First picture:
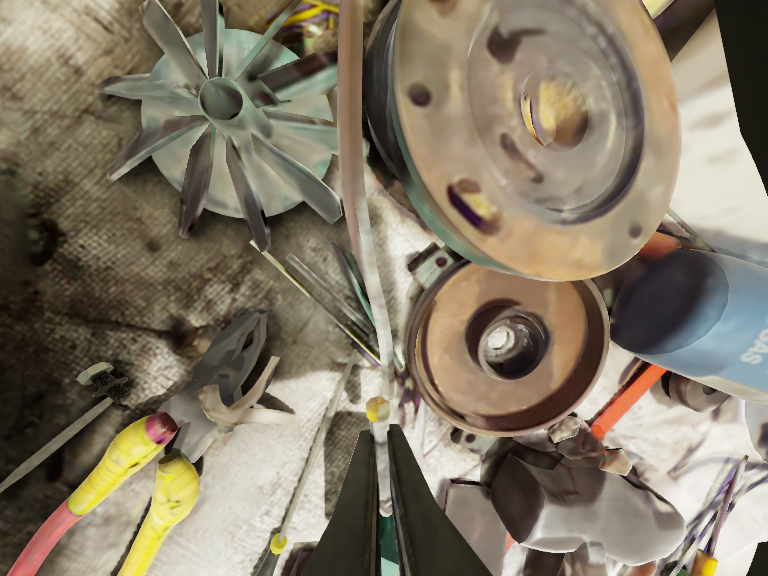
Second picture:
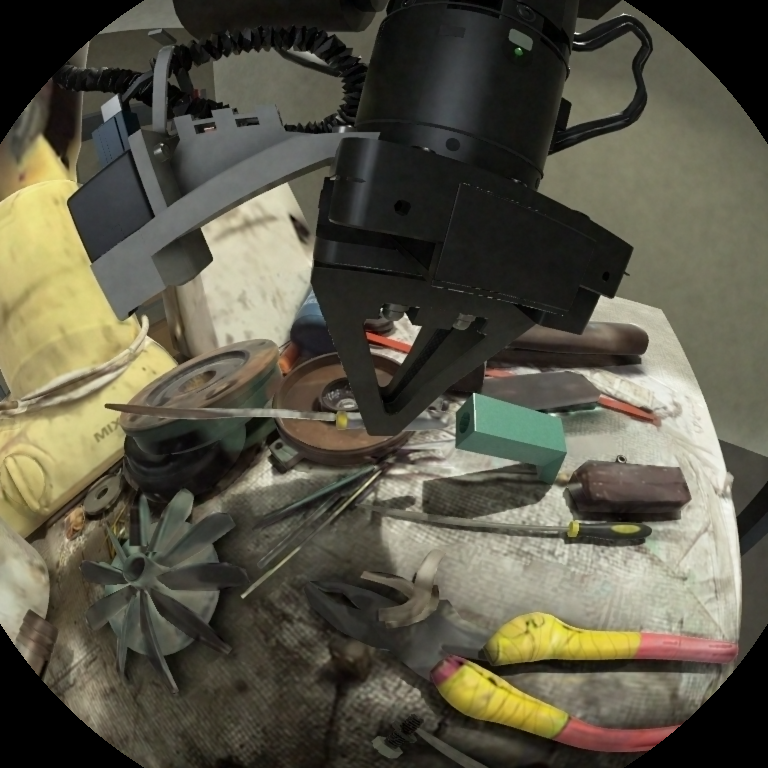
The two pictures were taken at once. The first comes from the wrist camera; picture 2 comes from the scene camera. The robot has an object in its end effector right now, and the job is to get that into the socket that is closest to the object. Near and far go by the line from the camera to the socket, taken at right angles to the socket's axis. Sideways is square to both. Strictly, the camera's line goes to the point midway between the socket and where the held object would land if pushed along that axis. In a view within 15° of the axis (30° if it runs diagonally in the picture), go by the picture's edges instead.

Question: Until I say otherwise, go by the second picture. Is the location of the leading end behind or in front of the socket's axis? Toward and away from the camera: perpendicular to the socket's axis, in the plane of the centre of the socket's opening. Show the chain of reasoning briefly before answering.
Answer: The second picture: leading end at (454, 419), socket at (464, 422)
The first picture: leading end at (386, 511), socket at (377, 522)
Let g be the gap along the axis, d the offset away from the second picture's camera, and s the offset downward in the second picture
s ≈ -0.2 mm
In the second picture it looks 4.9 mm out along the axis: 0.91 g + 0.41 d = 4.9
In the first picture it looks 4.3 mm out along the axis: 0.38 g + 0.82 d + 0.42 s = 4.3
Solving: g = 3.8 mm, d = 3.6 mm
=> Behind
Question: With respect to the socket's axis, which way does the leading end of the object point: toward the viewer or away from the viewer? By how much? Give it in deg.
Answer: 6° away
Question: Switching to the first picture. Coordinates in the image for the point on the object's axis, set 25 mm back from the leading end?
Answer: (382, 468)
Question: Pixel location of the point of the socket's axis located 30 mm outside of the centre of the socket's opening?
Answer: (391, 480)
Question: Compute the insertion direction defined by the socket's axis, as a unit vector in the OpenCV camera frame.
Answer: [-0.17, 0.89, 0.43]
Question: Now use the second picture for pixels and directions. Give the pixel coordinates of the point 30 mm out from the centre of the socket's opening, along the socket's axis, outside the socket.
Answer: (403, 407)
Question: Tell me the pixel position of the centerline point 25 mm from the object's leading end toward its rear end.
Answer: (404, 419)
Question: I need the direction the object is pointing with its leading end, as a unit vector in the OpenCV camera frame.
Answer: [0.97, 0.03, 0.25]
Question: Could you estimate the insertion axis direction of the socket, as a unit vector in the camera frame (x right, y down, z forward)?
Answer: [0.96, 0.26, 0.14]
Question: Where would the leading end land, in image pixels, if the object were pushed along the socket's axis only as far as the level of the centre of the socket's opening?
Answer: (461, 421)
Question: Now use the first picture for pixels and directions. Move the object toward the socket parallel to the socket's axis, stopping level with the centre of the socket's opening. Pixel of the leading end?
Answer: (384, 515)
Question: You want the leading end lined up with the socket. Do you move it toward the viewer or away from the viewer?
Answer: Toward
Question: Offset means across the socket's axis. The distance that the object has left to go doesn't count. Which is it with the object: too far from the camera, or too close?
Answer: Too far from the camera, 3.2 mm.
